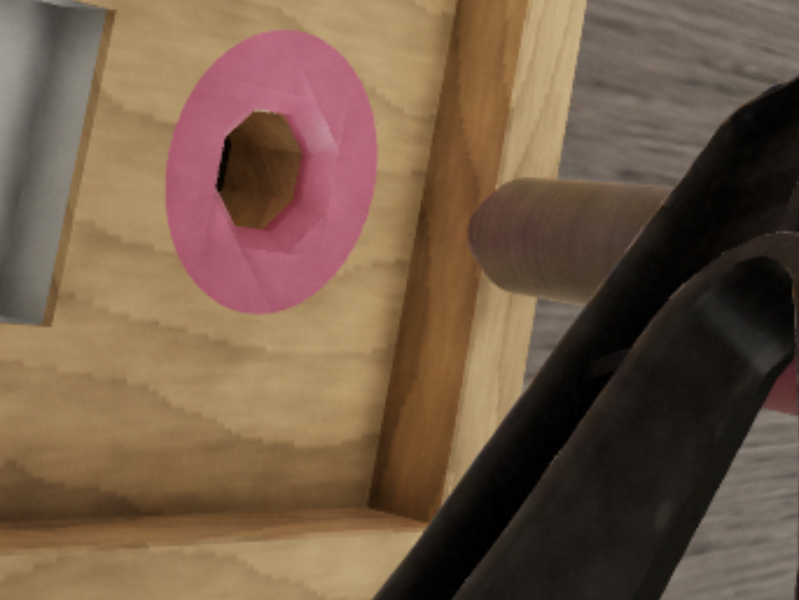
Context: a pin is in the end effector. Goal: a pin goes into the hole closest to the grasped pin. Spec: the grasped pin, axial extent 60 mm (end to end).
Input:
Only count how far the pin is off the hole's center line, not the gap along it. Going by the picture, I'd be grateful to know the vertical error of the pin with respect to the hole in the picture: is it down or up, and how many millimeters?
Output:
Down, 2 mm
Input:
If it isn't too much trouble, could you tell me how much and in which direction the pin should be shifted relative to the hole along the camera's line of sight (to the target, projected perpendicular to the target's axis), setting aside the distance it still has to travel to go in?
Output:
1 mm away from the camera
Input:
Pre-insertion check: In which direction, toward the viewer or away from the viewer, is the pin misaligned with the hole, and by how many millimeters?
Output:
Toward the viewer, 1 mm
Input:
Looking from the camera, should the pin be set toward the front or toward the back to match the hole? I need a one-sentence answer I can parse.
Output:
It should be set toward the back.
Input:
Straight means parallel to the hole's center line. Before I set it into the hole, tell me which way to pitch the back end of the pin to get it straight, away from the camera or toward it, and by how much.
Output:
Away from the camera by 23°
